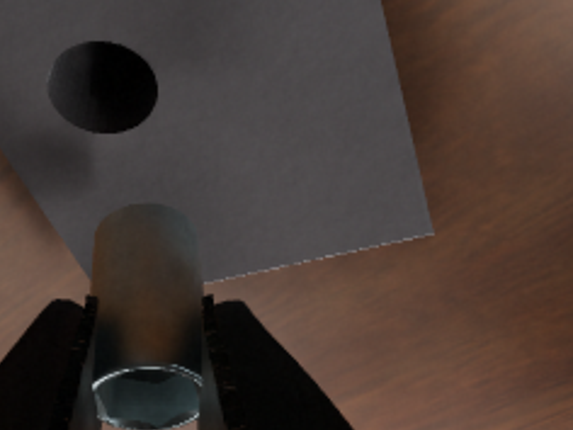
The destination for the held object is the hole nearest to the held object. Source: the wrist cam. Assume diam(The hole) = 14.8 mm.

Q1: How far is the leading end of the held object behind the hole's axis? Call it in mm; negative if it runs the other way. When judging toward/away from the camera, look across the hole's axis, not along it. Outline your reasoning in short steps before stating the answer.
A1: Leading end at (146, 236), hole at (102, 89)
Gap along the axis ≈ 16.4 mm
Pushed straight in, it lands at (152, 150)
Its miss has a component of 53.1 px away from the viewer
Scale that way ≈ 5.83 px/mm
Offset = 53.1 / 5.83 = 9.1 mm
So: 9.1
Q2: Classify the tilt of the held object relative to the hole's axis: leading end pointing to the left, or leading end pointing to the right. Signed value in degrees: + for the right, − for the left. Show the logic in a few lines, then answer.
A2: Leading end at (146, 236)
20 mm back along its center line: (148, 396)
If it were straight, that would be at (134, 394)
The difference has a component of 15.1 px to the right
At about 10.51 px/mm, that's 15.1 / 10.51 = 1.4 mm
Its back end leans asin(1.4 / 20) = 4° that way, so its leading end points to the left
So: -4
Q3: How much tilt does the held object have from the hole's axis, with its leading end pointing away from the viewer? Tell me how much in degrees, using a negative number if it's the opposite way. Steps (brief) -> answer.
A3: If it were straight, the held object would be seen about 47° from end-on
It's seen about 48° from end-on
Its back end leans 48 - 47 = 1° away from the viewer, so its leading end points toward the viewer
So: -1
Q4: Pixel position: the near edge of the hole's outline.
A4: (107, 41)
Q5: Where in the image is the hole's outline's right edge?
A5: (157, 97)
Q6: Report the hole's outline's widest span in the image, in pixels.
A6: 111 px
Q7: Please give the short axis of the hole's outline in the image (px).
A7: 91 px
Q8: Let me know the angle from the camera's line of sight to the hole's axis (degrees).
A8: 35°
